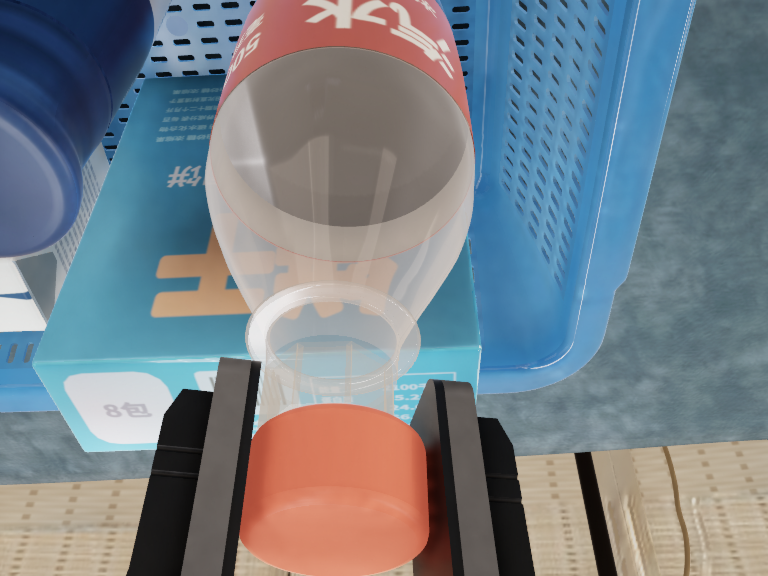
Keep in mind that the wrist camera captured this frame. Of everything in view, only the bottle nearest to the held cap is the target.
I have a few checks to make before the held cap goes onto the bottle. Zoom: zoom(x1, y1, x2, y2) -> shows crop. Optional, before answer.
zoom(220, 306, 490, 576)
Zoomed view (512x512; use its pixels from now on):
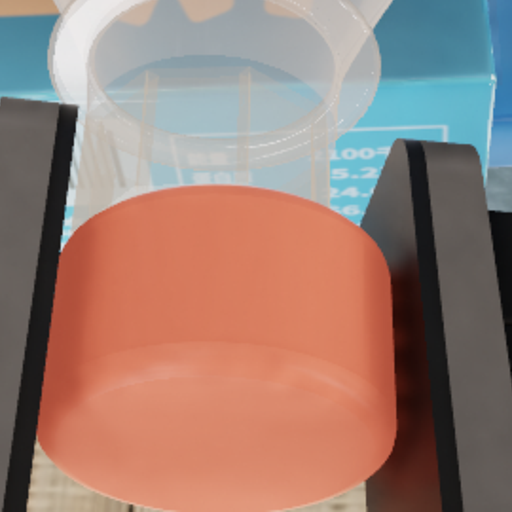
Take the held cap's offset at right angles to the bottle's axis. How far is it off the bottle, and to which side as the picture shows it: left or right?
1.9 mm to the right
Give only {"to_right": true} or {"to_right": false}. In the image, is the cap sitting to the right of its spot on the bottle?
{"to_right": true}
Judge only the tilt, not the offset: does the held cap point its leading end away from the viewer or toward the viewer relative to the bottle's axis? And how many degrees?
1° toward
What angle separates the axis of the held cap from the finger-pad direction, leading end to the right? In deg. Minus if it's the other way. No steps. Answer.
1
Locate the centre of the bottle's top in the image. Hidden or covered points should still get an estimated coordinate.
[203, 258]
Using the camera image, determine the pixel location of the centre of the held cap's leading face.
[224, 269]
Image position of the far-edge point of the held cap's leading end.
[219, 349]
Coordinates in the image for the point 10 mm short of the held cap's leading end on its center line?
[219, 374]
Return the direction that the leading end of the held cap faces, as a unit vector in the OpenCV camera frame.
[0.00, -0.73, 0.68]
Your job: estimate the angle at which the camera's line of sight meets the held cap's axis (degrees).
59
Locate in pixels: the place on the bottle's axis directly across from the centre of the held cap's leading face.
[203, 269]
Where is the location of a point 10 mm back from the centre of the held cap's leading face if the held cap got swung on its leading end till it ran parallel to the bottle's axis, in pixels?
[219, 373]
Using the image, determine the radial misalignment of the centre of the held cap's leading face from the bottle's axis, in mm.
1.9
